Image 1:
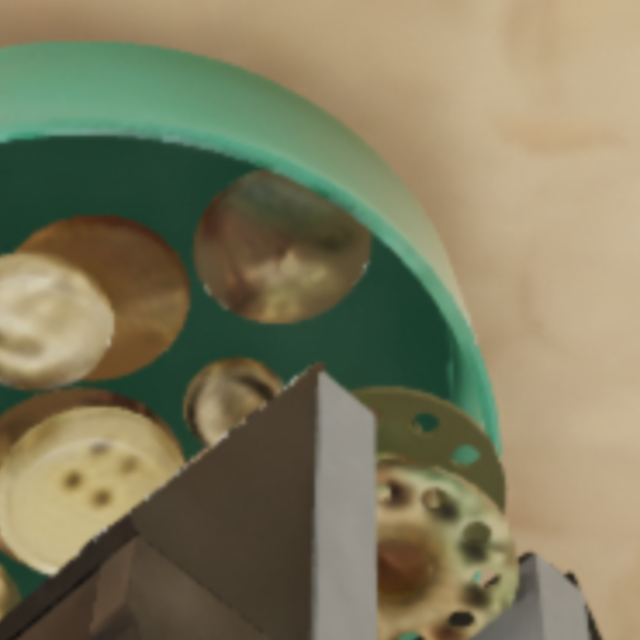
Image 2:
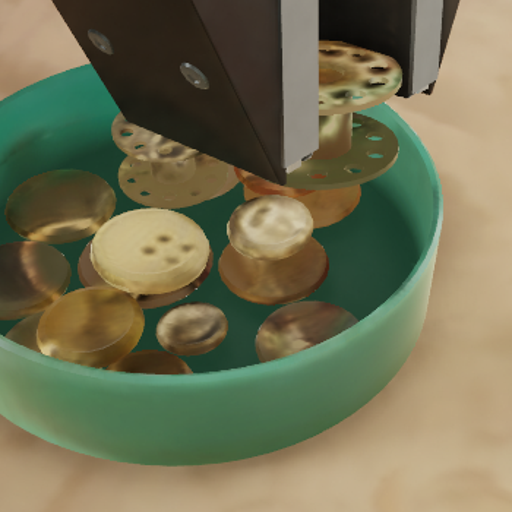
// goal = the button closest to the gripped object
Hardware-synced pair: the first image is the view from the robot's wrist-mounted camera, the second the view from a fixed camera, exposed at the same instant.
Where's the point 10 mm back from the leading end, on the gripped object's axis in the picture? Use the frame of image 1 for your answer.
(388, 561)
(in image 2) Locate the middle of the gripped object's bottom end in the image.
(319, 149)
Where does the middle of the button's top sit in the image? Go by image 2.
(312, 337)
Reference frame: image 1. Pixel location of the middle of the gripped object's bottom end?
(387, 487)
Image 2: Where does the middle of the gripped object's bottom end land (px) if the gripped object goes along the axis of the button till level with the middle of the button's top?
(314, 359)
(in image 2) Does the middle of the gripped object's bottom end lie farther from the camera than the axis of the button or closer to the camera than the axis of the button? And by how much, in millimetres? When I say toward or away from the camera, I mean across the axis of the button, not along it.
4.7 mm closer
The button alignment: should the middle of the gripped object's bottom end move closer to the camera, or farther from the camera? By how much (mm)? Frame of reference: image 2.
4.7 mm farther
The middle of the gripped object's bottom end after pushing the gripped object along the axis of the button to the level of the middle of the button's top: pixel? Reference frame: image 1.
(330, 249)
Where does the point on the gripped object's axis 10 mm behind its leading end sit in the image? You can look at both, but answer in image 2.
(319, 79)
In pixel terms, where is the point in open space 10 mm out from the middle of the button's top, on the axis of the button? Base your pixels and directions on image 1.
(294, 304)
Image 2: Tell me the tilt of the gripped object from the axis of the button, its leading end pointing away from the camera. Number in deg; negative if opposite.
-7
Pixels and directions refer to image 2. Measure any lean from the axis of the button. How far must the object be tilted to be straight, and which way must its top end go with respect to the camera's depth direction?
7 degrees, top end toward the camera
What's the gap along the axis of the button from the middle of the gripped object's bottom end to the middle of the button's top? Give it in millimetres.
39.9 mm
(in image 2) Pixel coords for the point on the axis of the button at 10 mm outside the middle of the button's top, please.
(313, 291)
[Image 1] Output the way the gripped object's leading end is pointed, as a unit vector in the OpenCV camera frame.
[-0.03, -0.44, 0.90]
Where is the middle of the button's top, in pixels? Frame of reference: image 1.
(283, 251)
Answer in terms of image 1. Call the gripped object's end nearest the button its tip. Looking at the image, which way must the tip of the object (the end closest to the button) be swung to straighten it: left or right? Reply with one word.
left
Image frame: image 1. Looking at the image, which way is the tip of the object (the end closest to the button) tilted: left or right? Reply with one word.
right
